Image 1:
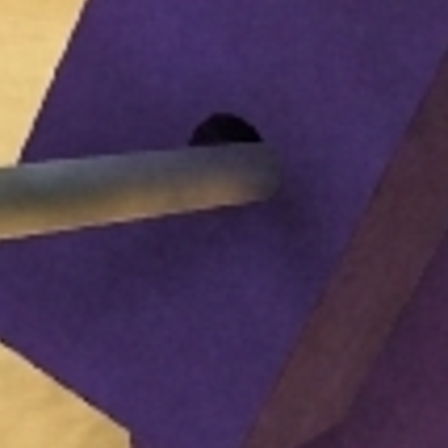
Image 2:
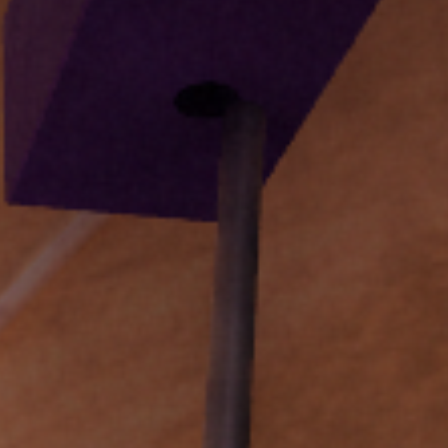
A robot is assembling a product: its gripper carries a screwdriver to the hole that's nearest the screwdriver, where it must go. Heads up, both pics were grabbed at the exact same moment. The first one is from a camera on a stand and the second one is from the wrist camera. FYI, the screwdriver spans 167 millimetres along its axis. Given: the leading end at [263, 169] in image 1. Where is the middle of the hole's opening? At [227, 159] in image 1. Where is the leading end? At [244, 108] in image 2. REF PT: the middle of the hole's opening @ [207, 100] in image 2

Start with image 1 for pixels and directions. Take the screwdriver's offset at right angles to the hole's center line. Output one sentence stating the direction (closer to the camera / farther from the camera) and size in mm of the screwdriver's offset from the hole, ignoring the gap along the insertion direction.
The screwdriver is 3.8 mm closer to the camera.
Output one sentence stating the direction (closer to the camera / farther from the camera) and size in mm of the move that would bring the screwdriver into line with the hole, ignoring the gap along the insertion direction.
Move it 3.8 mm farther from the camera.
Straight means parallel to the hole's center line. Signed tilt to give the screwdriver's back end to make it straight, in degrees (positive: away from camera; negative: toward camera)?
-6.0°
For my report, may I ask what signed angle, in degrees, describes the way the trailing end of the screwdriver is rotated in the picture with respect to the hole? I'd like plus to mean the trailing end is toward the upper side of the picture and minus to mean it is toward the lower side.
+3.7°
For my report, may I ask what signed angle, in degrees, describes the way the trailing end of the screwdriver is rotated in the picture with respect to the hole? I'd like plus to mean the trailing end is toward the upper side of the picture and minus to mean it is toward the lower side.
+3.7°
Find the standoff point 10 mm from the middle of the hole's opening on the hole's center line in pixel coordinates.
[168, 173]
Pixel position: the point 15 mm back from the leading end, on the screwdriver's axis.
[153, 184]
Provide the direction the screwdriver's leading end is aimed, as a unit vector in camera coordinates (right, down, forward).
[0.45, -0.20, 0.87]
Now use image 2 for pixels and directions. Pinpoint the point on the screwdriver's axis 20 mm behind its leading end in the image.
[237, 265]
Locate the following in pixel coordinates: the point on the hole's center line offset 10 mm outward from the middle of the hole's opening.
[213, 176]
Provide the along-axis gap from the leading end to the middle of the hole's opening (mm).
1.6
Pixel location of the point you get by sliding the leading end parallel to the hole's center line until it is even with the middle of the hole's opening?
[243, 96]
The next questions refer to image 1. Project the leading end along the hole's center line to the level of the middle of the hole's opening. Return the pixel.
[272, 167]
